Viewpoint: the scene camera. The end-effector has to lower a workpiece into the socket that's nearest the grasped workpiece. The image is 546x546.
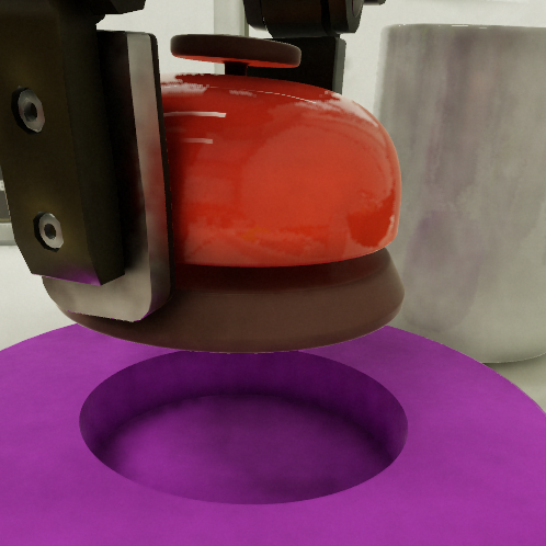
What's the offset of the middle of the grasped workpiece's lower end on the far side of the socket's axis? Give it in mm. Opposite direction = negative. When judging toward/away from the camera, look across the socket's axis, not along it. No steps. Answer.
+5.1

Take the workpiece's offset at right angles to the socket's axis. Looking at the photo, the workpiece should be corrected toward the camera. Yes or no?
Yes

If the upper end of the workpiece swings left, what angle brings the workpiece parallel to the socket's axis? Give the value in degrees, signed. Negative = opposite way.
-0.5

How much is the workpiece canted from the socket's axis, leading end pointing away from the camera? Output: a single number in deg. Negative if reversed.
-0.8

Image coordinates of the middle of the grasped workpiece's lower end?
(231, 292)

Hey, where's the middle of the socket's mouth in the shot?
(246, 408)

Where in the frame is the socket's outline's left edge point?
(81, 406)

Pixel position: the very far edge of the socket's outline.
(245, 345)

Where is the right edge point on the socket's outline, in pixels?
(404, 411)

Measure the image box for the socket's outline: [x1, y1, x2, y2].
[79, 346, 407, 504]

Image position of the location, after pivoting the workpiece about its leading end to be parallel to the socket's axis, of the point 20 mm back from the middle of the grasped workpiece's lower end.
(231, 190)

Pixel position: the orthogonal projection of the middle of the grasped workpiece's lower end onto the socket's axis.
(247, 300)

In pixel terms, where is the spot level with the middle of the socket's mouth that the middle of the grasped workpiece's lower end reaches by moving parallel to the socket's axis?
(231, 398)

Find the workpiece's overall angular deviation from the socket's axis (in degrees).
0.9
